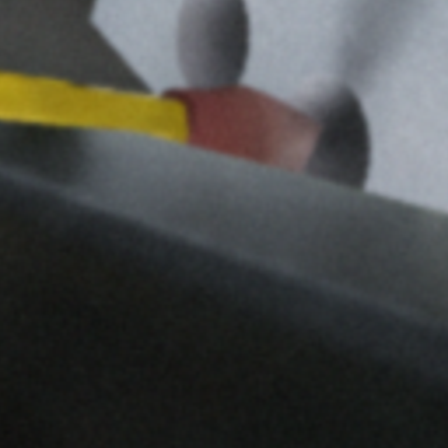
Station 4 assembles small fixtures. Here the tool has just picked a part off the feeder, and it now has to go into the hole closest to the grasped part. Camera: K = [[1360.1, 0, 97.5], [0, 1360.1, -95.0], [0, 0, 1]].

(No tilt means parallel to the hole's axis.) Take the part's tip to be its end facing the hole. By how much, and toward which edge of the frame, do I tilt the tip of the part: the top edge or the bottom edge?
5.7° toward the top edge
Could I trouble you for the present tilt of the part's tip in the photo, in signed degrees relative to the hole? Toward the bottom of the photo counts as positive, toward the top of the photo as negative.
+5.7°
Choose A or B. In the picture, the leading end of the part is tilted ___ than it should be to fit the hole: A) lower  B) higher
A
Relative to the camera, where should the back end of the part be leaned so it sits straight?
Away from the camera
